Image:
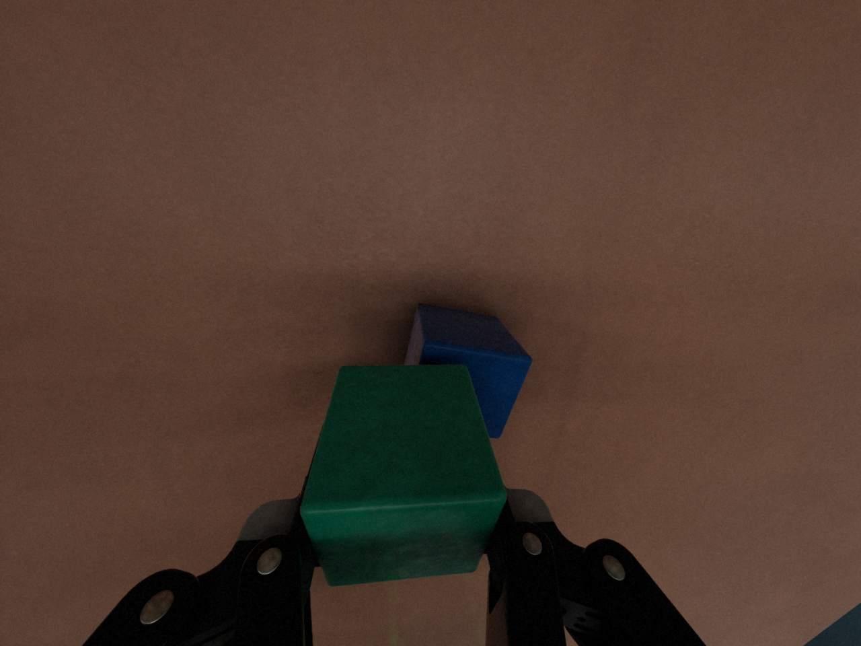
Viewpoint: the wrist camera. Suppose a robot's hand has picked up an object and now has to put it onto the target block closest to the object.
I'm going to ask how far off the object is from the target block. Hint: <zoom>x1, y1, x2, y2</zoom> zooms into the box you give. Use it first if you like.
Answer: <zoom>220, 186, 680, 646</zoom>
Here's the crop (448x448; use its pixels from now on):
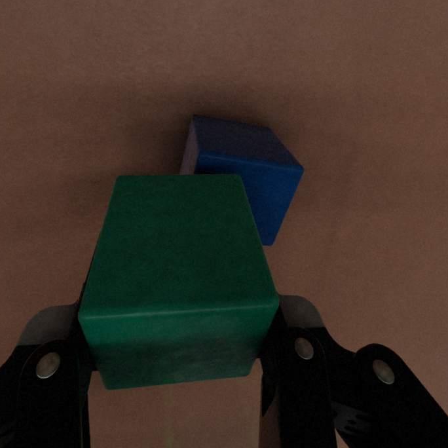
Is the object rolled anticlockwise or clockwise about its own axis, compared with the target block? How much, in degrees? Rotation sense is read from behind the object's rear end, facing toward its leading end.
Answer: 9.8° anticlockwise
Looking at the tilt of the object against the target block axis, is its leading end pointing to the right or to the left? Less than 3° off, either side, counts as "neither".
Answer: neither
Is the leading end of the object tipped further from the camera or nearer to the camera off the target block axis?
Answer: Nearer
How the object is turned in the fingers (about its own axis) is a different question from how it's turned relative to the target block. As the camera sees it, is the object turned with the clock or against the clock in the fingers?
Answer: against
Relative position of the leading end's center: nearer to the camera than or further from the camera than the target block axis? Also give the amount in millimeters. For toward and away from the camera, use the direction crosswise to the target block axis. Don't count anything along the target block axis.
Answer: 5 mm nearer
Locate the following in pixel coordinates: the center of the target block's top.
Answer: (240, 205)
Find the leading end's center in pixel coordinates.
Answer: (178, 214)
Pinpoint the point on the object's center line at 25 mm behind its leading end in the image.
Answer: (179, 268)
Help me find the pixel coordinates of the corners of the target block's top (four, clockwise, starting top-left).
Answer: (200, 152), (306, 169), (273, 248), (178, 239)
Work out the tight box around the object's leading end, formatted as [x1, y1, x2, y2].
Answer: [116, 171, 240, 251]
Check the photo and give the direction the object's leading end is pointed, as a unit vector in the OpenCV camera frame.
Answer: [-0.09, -0.53, 0.84]
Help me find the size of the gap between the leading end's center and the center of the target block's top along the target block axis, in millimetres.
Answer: 4
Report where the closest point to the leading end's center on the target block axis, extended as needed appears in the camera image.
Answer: (242, 211)
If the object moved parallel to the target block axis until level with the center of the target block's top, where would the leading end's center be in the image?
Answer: (178, 208)
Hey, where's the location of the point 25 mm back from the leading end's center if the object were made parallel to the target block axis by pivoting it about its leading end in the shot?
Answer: (179, 262)
